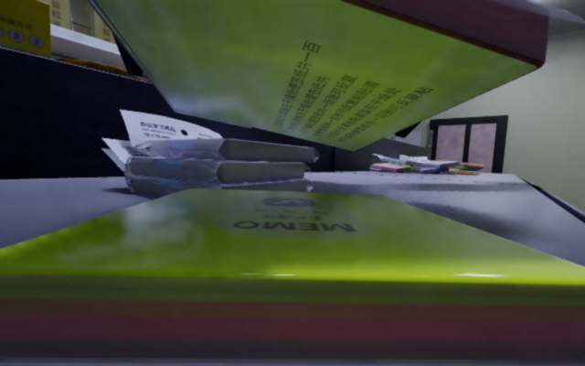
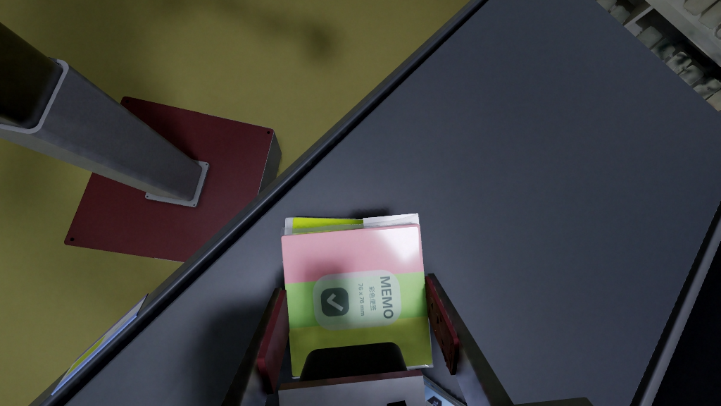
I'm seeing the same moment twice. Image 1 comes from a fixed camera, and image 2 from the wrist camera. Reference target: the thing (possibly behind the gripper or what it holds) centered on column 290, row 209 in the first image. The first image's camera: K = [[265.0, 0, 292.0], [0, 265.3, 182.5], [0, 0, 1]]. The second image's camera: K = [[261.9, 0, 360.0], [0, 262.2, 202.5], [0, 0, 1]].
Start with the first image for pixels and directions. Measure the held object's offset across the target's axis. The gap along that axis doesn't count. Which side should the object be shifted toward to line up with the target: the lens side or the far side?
the lens side
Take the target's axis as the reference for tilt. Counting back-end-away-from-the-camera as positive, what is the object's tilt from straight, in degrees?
10 degrees
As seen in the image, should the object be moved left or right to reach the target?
Right
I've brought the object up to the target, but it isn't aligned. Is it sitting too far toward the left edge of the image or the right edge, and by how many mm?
The left edge, 4 mm
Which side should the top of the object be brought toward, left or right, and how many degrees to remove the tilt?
Left, 9°
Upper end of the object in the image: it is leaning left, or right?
right
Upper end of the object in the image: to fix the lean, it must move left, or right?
left
